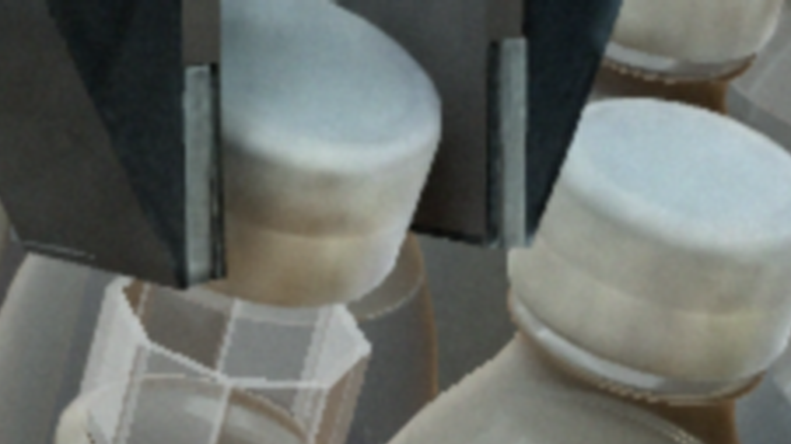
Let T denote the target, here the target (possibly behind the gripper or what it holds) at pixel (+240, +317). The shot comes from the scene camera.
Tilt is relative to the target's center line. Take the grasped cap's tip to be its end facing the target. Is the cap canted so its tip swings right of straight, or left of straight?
Left

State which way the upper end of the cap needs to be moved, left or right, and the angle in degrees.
Left, 4.4 degrees

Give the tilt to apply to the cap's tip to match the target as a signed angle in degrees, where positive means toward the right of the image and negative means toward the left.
+4.4°

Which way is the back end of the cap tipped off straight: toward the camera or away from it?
The back end is tipped toward the camera.

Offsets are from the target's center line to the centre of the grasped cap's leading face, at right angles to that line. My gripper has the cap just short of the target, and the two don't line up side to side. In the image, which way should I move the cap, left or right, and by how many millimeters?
Right, 2.8 mm

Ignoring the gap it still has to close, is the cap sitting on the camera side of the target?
No

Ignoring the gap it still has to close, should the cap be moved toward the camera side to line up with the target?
Yes
